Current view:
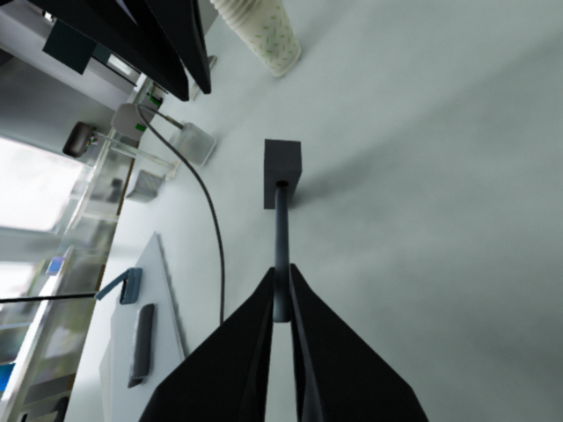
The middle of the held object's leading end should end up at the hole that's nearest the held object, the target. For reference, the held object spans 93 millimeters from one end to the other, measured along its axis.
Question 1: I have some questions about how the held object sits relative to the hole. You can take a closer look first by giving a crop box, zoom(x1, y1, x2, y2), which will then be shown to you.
zoom(230, 140, 330, 240)
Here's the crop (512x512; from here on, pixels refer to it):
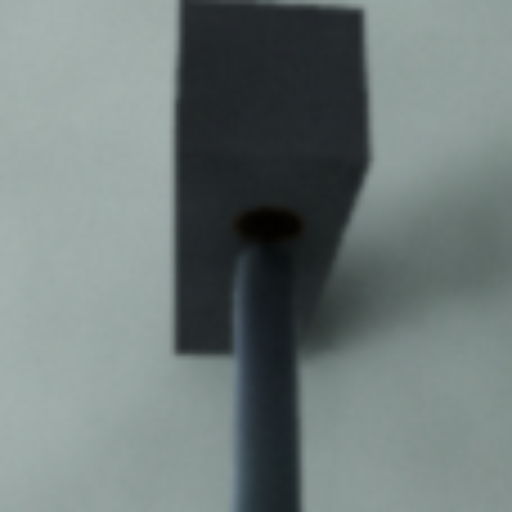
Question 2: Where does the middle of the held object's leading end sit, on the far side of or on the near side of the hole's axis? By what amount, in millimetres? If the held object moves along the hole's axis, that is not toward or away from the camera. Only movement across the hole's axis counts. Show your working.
Leading end at (266, 260), hole at (268, 225)
Gap along the axis ≈ 1.7 mm
Pushed straight in, it lands at (266, 251)
Its miss has a component of 25.4 px to the far side
Scale that way ≈ 3.0 px/mm
Offset = 25.4 / 3.0 = 8.5 mm
Answer: 8.5 mm to the far side
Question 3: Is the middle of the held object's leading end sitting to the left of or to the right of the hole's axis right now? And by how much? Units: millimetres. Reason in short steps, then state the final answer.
Leading end at (266, 260), hole at (268, 225)
Gap along the axis ≈ 1.7 mm
Pushed straight in, it lands at (266, 251)
Its miss has a component of 2.7 px left
Scale that way ≈ 6.21 px/mm
Offset = 2.7 / 6.21 = 0.4 mm
Answer: 0.4 mm left
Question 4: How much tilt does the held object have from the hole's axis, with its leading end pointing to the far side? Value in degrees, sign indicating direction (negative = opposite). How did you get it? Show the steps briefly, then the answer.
If it were straight, the held object would be seen about 63° from end-on
It's seen about 49° from end-on
Its back end leans 63 - 49 = 14° to the near side, so its leading end points to the far side
Answer: 14
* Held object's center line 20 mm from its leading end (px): (266, 360)
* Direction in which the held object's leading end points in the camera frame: [0.00, -0.83, 0.56]
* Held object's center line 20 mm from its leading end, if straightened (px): (266, 374)
